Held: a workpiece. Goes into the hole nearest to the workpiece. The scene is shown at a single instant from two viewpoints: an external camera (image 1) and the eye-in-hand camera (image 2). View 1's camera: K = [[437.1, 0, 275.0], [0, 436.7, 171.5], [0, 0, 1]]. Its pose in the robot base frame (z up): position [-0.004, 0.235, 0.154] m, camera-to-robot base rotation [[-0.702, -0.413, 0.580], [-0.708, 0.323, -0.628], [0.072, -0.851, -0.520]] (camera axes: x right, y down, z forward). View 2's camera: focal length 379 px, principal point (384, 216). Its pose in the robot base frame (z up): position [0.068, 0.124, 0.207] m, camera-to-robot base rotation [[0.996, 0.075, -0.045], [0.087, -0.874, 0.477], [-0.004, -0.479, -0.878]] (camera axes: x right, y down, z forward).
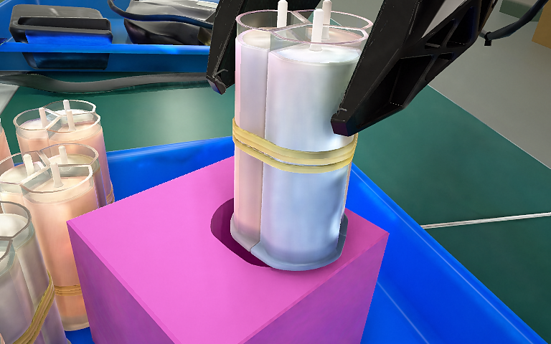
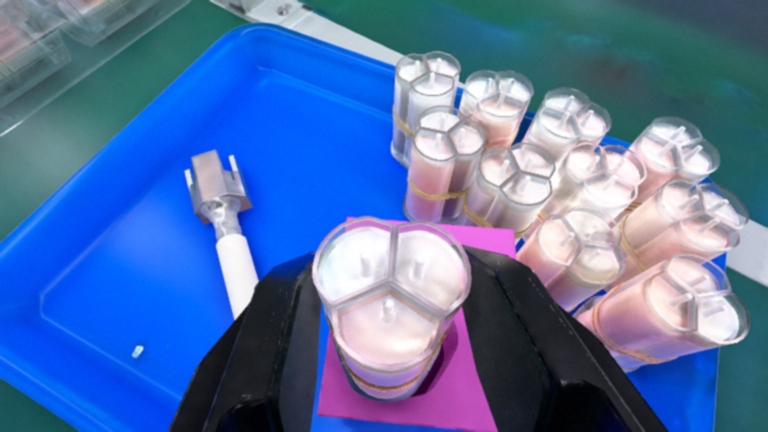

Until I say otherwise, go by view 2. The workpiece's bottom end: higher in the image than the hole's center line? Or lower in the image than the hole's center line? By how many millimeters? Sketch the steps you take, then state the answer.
Leading end at (386, 342), hole at (404, 337)
Gap along the axis ≈ 1.5 mm
Pushed straight in, it lands at (386, 343)
Its miss has a component of 5.5 px down in the image
Scale that way ≈ 2.85 px/mm
Offset = 5.5 / 2.85 = 1.9 mm
Answer: Lower, 1.9 mm

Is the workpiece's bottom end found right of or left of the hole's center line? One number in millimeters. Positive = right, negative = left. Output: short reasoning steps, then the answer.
Leading end at (386, 342), hole at (404, 337)
Gap along the axis ≈ 1.5 mm
Pushed straight in, it lands at (386, 343)
Its miss has a component of 18.0 px left
Scale that way ≈ 2.75 px/mm
Offset = 18.0 / 2.75 = 6.5 mm
Answer: -6.5

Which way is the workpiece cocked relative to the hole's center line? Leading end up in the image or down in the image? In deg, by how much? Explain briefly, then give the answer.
Leading end at (386, 342)
50 mm back along its center line: (389, 299)
If it were straight, that would be at (386, 304)
The difference has a component of 4.5 px up in the image
At about 4.04 px/mm, that's 4.5 / 4.04 = 1.1 mm
Its top leans asin(1.1 / 50) = 1° that way, so its leading end points down in the image
Answer: Down, 1°

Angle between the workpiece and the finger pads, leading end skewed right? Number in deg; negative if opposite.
1
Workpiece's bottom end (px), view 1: (290, 227)
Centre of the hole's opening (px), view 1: (271, 224)
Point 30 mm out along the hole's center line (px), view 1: (278, 143)
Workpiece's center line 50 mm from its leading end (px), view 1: (303, 77)
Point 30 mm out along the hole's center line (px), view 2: (408, 317)
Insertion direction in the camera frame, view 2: [0.00, 0.48, 0.88]
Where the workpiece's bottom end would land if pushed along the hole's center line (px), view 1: (290, 231)

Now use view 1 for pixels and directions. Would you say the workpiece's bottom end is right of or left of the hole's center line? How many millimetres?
Right, 6.4 mm

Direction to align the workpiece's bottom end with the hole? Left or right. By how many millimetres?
Left, 6.4 mm

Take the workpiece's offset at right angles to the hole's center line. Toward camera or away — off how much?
2.3 mm toward the camera.

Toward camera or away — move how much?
2.3 mm away from the camera.
